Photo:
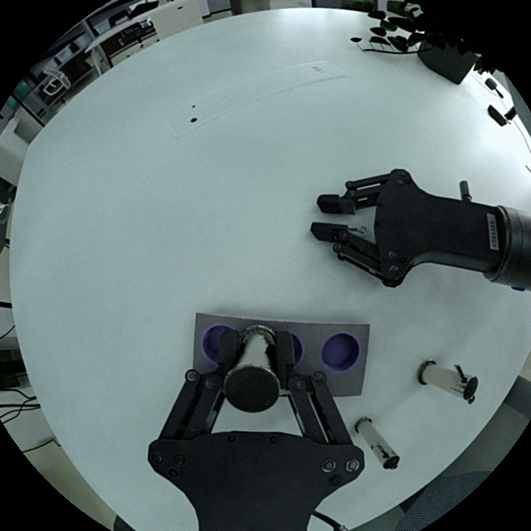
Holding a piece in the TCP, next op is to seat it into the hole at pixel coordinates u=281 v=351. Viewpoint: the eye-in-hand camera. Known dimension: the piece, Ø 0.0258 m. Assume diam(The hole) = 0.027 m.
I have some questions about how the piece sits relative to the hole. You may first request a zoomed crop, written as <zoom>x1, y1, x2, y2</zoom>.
<zoom>220, 270, 350, 400</zoom>
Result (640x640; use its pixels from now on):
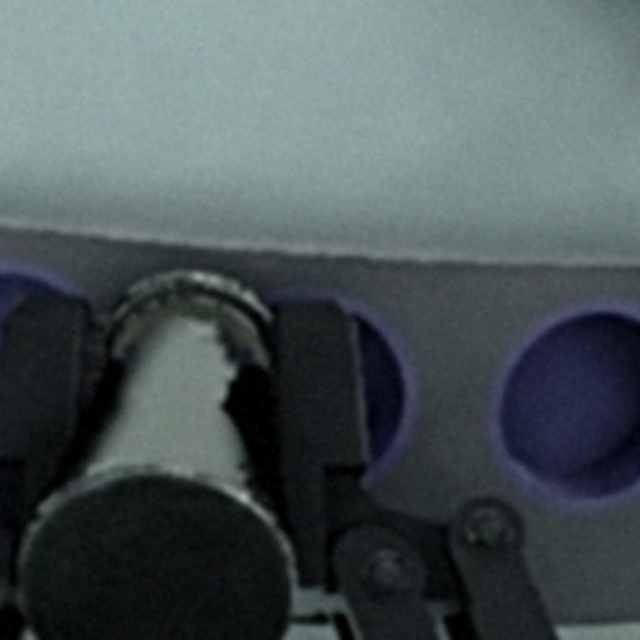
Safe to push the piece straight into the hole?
No. Swing the piece's rear end 3° left and 4° up in the image, pivoting on its leading end. Shift the piece 0.015 m right and 0.006 m down in the image. Then slide it straight in.
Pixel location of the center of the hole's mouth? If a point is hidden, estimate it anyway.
(304, 399)
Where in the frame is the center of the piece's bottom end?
(190, 367)
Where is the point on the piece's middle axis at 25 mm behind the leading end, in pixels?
(181, 426)
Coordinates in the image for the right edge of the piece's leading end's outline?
(291, 367)
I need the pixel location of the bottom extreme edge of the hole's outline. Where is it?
(303, 493)
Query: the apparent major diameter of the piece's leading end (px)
201
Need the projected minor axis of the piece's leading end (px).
189
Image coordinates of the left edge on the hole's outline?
(203, 399)
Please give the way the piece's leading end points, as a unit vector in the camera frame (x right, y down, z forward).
[0.01, 0.12, 0.99]
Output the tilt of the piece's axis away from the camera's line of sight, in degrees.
15
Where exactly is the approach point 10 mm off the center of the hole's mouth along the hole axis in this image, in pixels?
(306, 415)
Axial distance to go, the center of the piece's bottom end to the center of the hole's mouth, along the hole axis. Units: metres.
Can't tell exactly from nearly end-on: about 0.000 to 0.013 m. A look from the side would settle it.
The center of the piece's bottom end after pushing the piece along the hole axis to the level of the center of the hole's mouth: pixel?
(194, 359)
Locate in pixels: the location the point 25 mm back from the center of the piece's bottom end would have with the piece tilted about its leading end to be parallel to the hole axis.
(170, 409)
